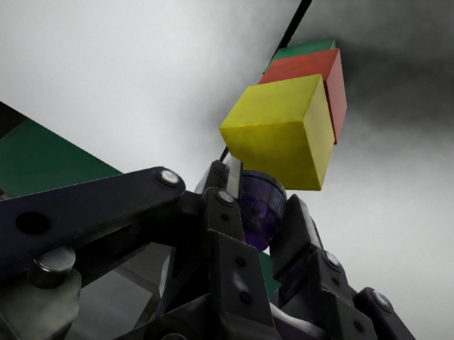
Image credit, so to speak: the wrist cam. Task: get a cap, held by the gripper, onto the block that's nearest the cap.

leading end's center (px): (254,193)
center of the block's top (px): (269,160)
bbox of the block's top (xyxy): [217, 120, 321, 191]

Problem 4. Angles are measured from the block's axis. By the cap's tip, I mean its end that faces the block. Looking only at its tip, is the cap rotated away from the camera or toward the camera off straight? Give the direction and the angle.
Away from the camera, 7°

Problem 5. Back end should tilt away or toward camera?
away

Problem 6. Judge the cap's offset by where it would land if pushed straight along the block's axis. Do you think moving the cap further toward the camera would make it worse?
Yes

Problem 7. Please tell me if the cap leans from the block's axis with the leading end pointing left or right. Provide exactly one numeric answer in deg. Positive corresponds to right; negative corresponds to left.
-6

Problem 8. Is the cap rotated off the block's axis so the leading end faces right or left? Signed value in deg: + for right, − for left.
-6
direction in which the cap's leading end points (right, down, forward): [0.27, -0.65, 0.71]
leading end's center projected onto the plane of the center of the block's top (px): (272,153)
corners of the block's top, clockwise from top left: (217,128), (302,120), (321,191), (246,189)
